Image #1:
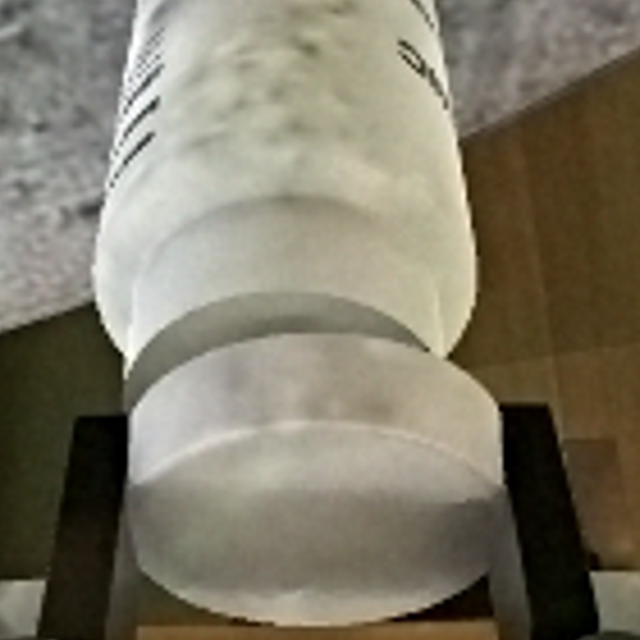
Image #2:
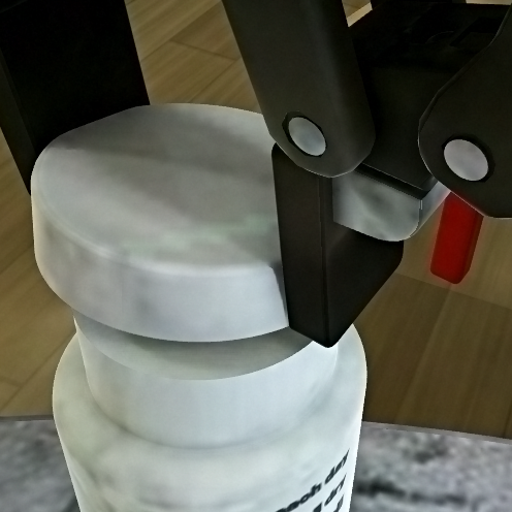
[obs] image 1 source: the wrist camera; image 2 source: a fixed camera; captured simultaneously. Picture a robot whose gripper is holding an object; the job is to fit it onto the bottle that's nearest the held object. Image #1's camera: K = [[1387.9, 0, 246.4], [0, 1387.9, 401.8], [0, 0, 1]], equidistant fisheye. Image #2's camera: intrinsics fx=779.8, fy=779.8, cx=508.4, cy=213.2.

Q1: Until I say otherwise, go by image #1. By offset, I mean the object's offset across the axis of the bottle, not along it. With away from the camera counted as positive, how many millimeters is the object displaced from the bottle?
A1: 2.5 mm
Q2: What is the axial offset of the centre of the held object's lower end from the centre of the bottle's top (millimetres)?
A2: 4.0 mm
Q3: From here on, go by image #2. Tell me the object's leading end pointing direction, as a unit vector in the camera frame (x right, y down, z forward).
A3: [-0.26, 0.82, 0.52]
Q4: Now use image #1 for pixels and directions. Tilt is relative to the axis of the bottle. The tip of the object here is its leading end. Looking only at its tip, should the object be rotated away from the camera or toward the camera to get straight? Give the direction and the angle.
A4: Away from the camera, 8°
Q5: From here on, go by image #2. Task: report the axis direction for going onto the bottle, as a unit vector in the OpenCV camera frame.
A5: [-0.20, 0.76, 0.62]
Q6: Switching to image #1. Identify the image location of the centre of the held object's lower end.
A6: (315, 450)
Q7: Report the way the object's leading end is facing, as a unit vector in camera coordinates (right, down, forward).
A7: [0.02, -0.81, 0.59]
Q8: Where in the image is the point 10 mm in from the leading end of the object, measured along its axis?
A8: (316, 519)
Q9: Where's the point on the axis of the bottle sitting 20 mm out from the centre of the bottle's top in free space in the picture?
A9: (285, 540)
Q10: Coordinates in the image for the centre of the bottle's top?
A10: (286, 412)
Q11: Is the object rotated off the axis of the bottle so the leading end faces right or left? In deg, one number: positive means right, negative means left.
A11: 0
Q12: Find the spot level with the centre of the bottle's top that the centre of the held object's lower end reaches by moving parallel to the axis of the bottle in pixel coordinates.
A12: (315, 426)
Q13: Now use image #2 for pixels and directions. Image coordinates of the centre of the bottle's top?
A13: (213, 277)
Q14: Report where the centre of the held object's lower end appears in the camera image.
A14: (205, 241)
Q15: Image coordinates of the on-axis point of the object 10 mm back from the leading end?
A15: (209, 190)
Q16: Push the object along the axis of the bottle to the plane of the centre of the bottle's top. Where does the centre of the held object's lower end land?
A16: (206, 259)
